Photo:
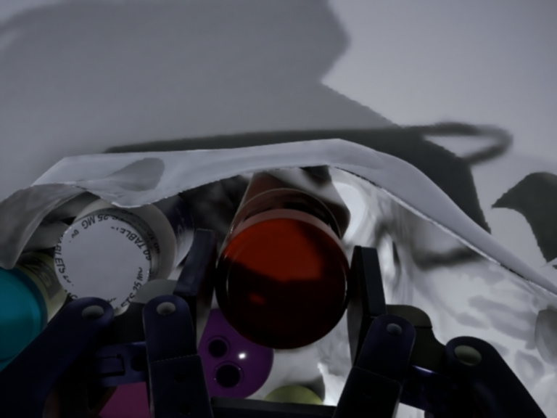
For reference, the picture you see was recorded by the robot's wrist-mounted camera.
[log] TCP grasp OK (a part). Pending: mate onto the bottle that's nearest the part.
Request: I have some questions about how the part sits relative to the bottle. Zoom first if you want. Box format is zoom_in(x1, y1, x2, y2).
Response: zoom_in(150, 120, 400, 370)
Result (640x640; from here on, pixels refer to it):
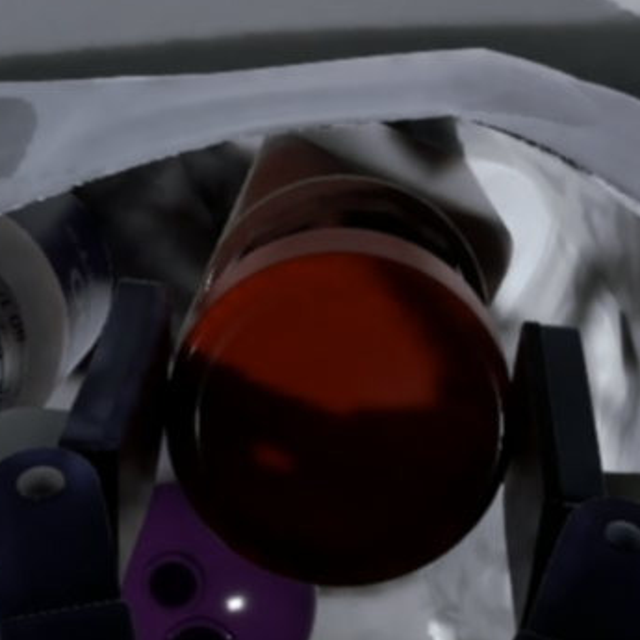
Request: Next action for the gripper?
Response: Tilt the part's rear end 2° up in the image, pivoting on its leading end. Shift the part 3.7 mm up in the image. Then push it straight on.
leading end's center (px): (340, 391)
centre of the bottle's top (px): (343, 340)
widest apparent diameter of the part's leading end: 335 px
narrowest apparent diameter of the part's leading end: 319 px
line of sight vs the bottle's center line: 14°
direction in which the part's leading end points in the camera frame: [0.01, -0.21, 0.98]
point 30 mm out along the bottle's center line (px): (343, 399)
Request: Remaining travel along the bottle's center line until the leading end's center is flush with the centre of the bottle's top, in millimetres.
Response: Can't tell exactly from nearly end-on: probably 3 to 27 mm. A side view would settle it.
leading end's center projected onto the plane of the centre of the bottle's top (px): (340, 366)
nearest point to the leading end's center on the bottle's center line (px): (343, 363)
